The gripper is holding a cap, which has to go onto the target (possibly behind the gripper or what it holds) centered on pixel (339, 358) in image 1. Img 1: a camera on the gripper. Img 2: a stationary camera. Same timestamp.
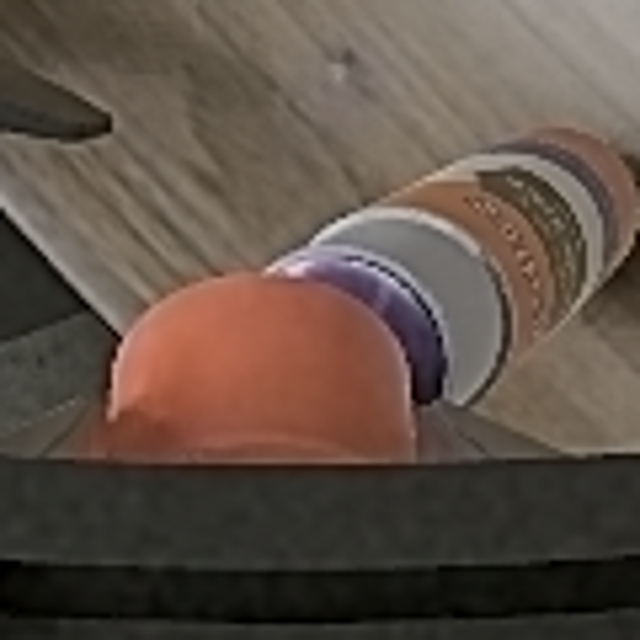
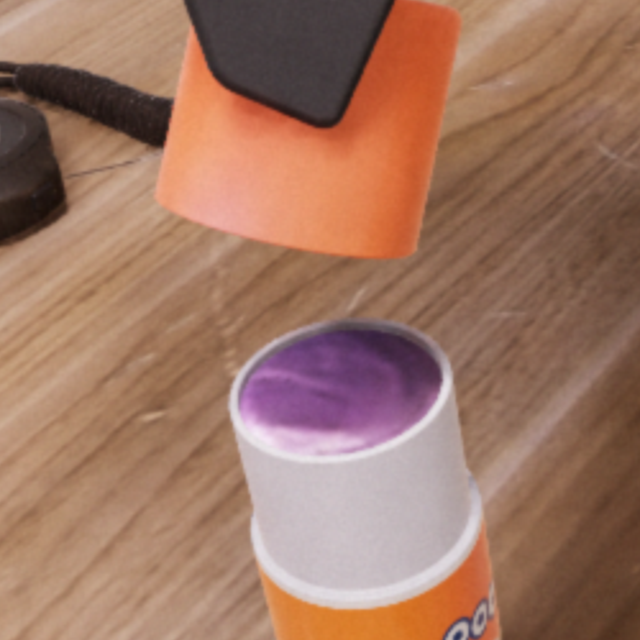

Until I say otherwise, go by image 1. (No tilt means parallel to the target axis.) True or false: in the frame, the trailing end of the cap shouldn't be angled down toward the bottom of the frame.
True

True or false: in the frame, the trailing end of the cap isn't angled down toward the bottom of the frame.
False

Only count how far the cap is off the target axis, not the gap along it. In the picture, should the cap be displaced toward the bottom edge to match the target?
Yes

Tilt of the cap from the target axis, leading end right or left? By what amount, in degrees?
Left, 20°
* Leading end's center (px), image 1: (260, 388)
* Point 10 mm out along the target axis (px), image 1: (304, 381)
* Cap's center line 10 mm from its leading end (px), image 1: (261, 453)
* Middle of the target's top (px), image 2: (339, 384)
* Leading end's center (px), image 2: (285, 222)
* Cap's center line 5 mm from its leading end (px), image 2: (295, 174)
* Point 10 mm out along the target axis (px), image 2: (324, 309)
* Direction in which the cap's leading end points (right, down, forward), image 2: [-0.20, 0.97, 0.12]
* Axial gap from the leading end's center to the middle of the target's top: 21.5 mm
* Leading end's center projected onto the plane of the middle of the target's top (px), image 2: (319, 387)
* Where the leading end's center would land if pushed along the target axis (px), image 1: (339, 339)
